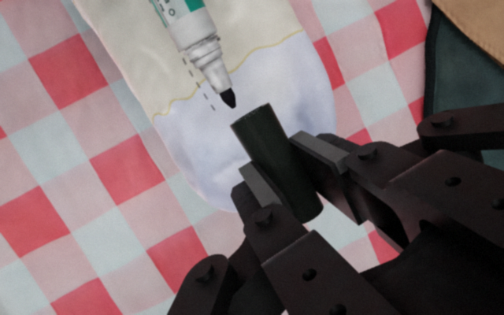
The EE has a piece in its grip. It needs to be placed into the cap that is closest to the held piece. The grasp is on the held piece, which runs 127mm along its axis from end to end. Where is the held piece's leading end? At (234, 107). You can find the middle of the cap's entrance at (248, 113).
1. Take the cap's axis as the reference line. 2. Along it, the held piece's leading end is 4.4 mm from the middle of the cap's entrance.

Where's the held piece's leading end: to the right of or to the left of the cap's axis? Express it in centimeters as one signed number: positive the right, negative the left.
-0.35

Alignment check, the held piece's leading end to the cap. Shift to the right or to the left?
Right

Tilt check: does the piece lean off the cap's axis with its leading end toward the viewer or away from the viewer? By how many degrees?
10° away

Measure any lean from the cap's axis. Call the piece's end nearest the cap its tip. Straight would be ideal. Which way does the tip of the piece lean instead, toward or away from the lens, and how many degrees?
Away from the lens, 10°
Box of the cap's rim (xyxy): [233, 104, 264, 122]
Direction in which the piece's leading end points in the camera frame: [0.45, 0.83, 0.31]
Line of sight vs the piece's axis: 80°
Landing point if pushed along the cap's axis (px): (240, 117)
